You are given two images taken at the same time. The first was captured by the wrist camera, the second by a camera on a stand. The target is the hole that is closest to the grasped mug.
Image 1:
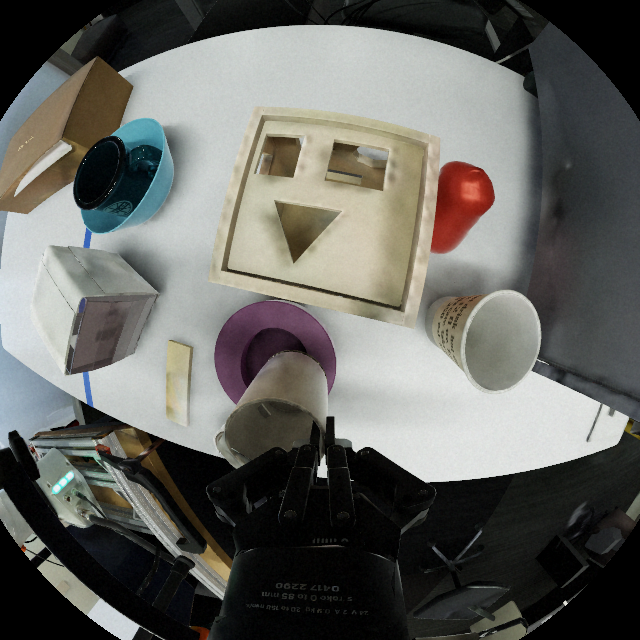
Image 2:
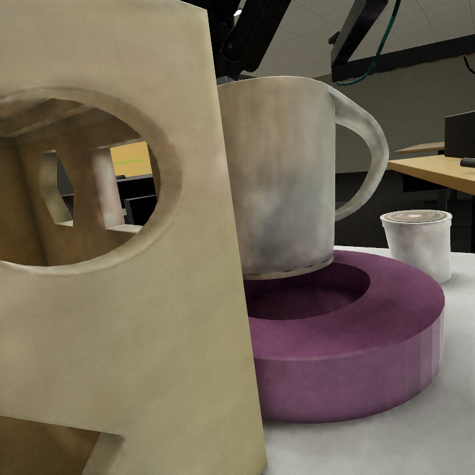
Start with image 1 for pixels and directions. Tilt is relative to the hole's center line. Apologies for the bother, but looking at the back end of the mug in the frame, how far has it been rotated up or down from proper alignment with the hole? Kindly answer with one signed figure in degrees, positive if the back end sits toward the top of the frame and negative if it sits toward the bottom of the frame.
-5°
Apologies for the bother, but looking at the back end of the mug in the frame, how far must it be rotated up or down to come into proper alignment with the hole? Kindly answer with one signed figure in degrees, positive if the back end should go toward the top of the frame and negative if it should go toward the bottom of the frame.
+5°
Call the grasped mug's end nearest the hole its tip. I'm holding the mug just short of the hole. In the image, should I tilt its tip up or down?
Down
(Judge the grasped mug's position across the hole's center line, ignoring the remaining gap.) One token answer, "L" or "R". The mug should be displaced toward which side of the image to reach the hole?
L
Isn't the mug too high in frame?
No
